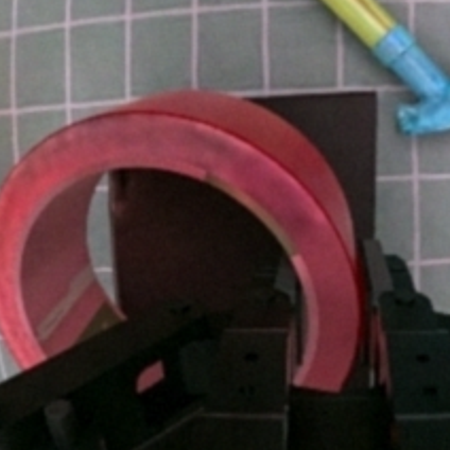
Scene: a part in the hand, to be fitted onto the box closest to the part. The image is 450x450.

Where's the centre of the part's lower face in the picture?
(195, 250)
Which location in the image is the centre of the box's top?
(236, 258)
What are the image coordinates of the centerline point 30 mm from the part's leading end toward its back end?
(172, 293)
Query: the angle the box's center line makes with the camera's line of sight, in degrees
18°
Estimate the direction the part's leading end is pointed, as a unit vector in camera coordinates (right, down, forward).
[-0.06, -0.28, 0.96]
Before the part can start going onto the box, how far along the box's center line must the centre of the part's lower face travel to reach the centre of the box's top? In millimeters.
Hard to tell from this far: about 8 to 27 mm. A closer look would settle it.
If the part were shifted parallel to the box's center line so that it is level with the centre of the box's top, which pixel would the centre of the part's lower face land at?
(204, 241)
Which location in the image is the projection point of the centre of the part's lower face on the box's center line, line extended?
(230, 268)
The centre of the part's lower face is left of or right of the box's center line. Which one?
Left
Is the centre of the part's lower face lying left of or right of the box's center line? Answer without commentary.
Left
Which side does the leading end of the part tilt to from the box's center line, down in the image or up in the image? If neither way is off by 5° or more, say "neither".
Up
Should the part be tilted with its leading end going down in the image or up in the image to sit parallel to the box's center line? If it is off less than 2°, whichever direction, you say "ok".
Down
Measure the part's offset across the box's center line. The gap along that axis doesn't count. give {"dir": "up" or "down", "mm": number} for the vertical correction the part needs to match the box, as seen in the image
{"dir": "down", "mm": 6.2}
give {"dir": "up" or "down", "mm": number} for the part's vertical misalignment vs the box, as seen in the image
{"dir": "up", "mm": 6.2}
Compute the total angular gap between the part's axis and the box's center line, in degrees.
10°
